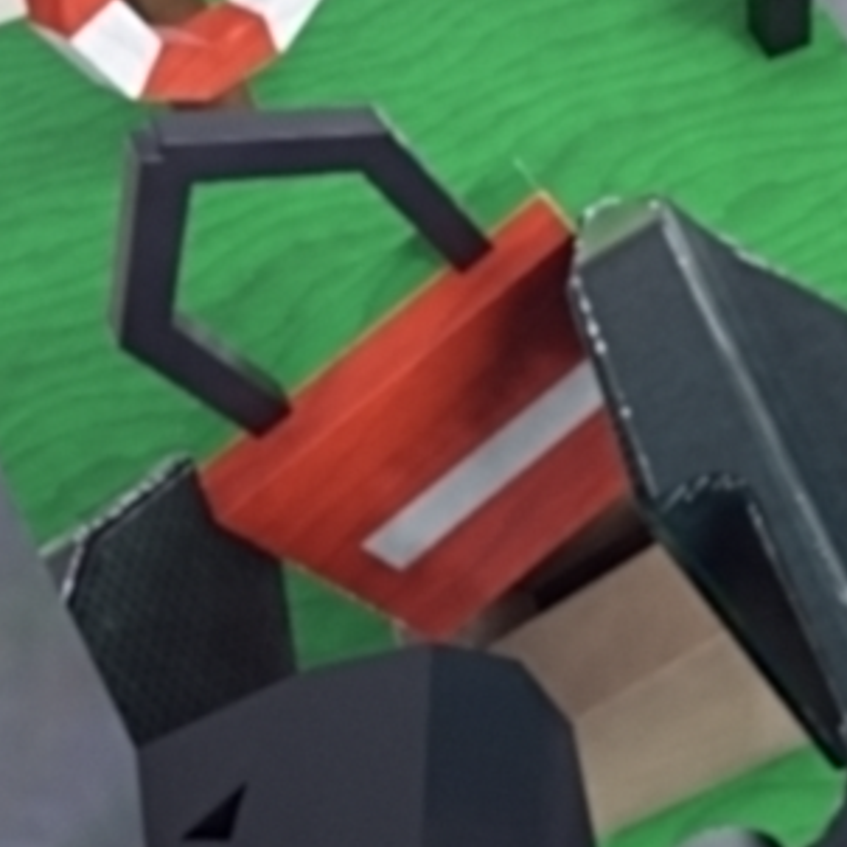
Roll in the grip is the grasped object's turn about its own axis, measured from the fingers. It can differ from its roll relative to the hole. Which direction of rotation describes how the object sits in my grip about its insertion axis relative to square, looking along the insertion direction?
Counterclockwise
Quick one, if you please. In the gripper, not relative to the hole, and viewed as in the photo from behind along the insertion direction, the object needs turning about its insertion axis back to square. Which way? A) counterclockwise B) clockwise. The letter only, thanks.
B
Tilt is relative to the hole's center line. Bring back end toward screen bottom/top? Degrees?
Toward screen bottom, 5.1°
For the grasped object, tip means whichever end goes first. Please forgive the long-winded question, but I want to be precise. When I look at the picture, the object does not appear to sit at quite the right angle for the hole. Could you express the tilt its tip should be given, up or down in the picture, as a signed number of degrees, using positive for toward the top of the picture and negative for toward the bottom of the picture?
+5.1°
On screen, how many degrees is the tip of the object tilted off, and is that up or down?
5.1°, down
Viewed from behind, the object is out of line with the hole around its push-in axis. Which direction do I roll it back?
Clockwise
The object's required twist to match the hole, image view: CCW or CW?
CW
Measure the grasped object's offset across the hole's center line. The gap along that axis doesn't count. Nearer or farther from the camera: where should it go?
farther
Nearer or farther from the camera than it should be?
nearer
